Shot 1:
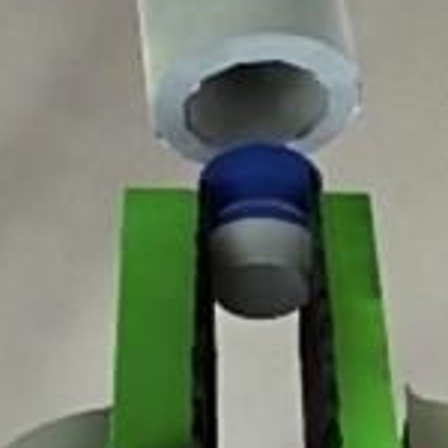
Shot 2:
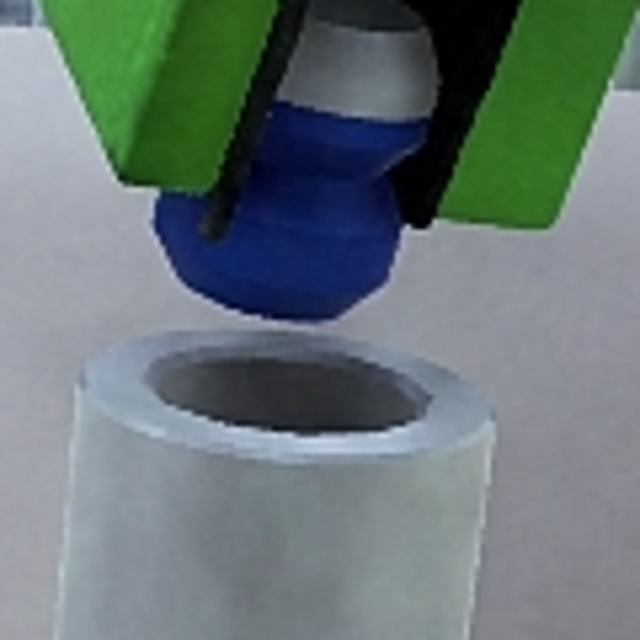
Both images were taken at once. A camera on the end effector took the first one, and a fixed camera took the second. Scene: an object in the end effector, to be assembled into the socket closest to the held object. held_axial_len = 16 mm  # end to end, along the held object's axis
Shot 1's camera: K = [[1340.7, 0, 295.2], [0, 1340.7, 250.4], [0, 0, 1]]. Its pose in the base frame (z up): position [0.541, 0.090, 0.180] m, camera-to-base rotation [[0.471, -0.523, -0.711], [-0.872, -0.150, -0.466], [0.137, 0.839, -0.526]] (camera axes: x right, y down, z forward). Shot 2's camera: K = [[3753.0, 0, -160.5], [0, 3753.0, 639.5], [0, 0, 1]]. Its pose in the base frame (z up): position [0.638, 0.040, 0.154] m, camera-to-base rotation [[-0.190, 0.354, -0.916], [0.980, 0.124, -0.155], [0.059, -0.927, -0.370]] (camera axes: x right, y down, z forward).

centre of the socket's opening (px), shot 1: (257, 108)
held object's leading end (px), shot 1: (260, 169)
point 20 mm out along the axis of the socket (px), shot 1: (282, 273)
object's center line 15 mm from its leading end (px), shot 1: (260, 284)
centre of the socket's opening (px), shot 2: (286, 388)
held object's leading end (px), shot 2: (259, 288)
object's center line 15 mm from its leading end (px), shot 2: (331, 20)
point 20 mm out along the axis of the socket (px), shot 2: (326, 12)
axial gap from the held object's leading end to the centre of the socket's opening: 4.0 mm
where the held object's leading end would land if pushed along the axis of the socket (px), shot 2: (251, 358)
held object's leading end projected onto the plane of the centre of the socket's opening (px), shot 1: (255, 139)
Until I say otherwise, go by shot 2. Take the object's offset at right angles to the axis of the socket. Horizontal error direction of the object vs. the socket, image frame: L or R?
L
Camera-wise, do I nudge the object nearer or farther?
nearer
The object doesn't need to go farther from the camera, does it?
No, it doesn't.
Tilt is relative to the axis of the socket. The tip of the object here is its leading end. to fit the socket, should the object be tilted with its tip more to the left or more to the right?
right
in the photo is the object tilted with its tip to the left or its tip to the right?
left
